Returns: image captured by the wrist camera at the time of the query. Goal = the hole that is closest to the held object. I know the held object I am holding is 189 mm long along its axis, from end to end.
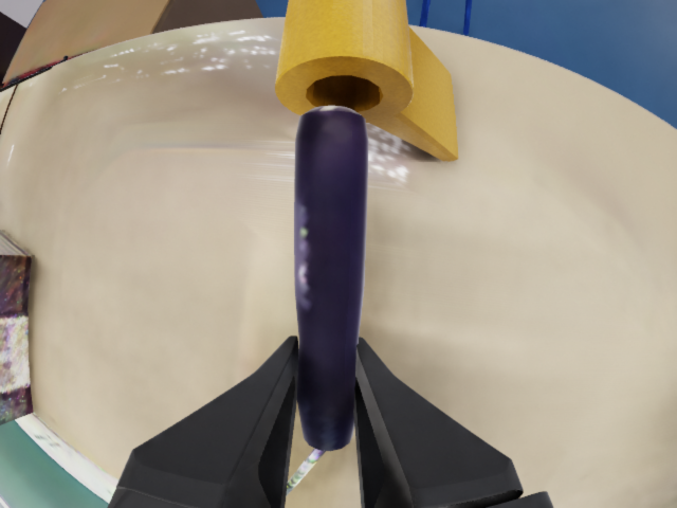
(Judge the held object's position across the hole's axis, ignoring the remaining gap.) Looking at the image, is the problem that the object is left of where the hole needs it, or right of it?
It's left of it.
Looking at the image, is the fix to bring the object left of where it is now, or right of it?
The fix is to bring it right.
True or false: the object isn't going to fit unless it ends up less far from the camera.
False
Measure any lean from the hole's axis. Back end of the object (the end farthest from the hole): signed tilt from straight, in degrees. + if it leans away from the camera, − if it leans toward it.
13°
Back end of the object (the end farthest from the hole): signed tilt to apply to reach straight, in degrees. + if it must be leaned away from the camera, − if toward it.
-13°
